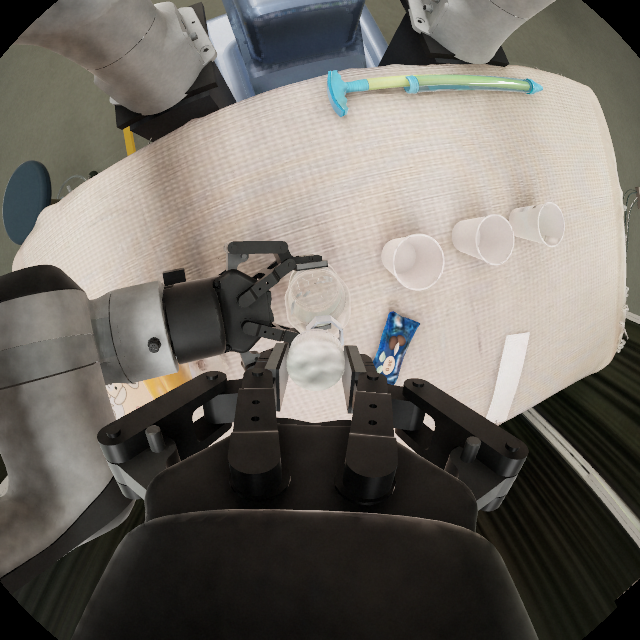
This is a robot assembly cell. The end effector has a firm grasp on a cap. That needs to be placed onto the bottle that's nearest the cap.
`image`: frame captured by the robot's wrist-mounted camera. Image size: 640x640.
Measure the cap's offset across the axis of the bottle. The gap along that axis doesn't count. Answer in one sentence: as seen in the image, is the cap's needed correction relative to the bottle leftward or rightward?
Its needed correction is rightward.

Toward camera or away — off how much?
1.5 mm toward the camera.

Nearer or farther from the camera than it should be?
nearer

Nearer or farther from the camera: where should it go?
farther
